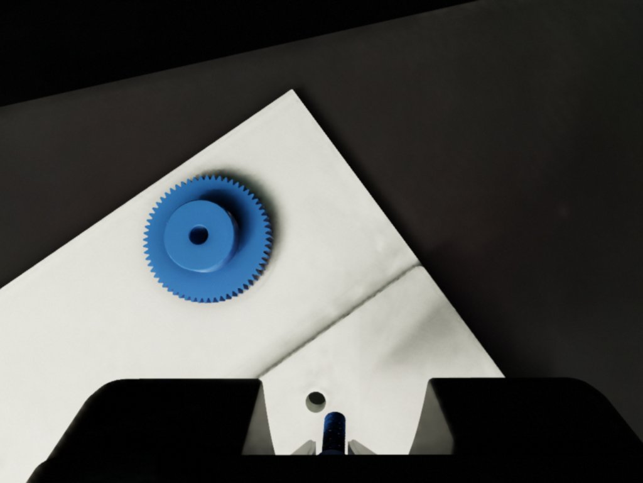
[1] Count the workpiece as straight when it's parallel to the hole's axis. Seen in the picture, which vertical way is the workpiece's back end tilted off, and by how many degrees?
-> Down, 28°

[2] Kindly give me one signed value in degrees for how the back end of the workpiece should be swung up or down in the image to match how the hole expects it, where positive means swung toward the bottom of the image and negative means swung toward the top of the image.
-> -28°

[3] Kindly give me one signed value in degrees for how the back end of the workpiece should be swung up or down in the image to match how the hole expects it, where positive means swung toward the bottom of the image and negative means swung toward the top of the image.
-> -28°

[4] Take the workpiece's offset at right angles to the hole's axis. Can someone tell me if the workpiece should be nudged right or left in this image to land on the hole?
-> It should be nudged left.

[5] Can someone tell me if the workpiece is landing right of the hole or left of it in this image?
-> It's landing right of it.

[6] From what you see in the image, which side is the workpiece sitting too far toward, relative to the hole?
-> The right
